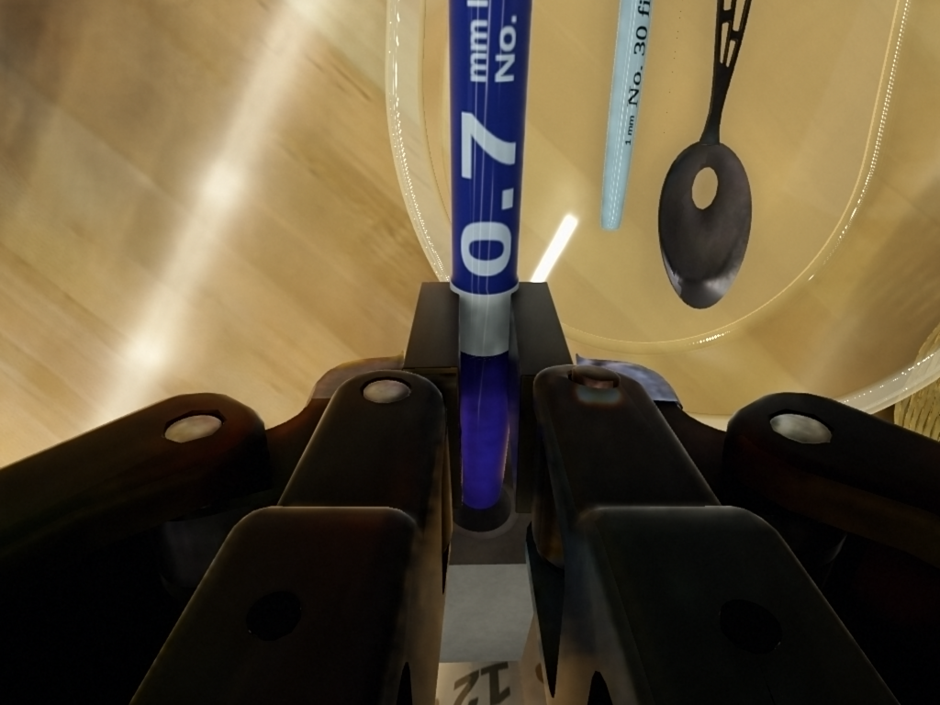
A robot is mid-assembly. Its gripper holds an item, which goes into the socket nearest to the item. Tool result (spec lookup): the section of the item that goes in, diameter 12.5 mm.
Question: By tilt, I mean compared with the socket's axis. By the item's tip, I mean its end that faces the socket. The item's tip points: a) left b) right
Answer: b
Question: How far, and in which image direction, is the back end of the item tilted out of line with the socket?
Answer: 4° to the left
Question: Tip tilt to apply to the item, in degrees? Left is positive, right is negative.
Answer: +4°
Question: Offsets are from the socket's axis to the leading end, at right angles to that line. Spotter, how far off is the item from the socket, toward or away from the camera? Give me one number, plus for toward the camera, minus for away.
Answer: -0.7 mm
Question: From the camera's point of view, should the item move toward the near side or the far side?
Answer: Toward the near side.
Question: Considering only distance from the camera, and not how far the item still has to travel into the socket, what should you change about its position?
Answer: Move it closer to the camera
